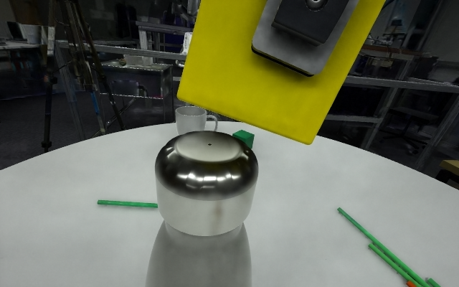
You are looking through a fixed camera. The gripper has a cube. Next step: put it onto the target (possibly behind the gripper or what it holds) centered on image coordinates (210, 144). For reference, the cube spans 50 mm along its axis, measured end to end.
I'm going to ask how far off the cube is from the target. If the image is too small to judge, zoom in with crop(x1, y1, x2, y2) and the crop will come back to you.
crop(140, 0, 350, 210)
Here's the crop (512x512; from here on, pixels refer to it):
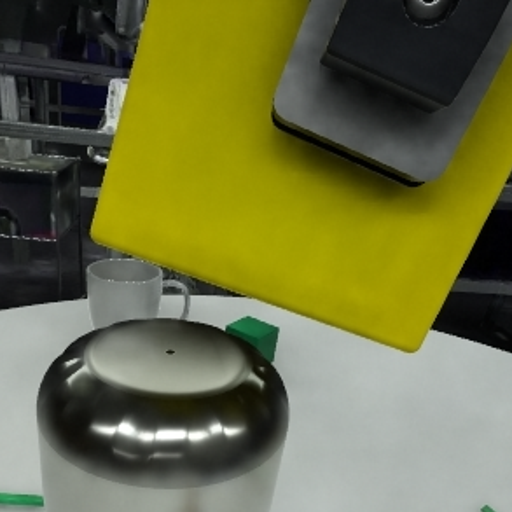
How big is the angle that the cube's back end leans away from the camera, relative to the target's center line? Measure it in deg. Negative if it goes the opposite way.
8
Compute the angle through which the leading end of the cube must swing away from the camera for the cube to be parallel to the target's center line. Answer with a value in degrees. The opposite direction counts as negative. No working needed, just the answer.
8
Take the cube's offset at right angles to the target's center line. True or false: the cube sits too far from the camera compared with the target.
True
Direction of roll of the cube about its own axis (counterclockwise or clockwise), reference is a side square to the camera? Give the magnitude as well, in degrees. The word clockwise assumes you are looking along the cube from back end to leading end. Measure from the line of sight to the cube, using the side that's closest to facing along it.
Counterclockwise, 5 degrees
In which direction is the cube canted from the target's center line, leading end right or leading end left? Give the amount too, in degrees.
Left, 13 degrees
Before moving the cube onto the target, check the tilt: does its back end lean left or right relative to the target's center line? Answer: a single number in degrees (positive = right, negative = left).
13
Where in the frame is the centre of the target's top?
[170, 352]
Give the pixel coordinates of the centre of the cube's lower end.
[250, 272]
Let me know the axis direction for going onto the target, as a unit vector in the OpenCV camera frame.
[-0.11, 0.88, 0.46]
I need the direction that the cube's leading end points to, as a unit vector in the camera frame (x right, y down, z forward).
[-0.33, 0.89, 0.31]
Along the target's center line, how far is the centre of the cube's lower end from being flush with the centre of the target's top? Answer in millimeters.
10.1 mm
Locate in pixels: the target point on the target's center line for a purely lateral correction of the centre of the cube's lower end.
[174, 295]
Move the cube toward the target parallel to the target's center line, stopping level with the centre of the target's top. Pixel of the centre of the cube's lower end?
[243, 321]
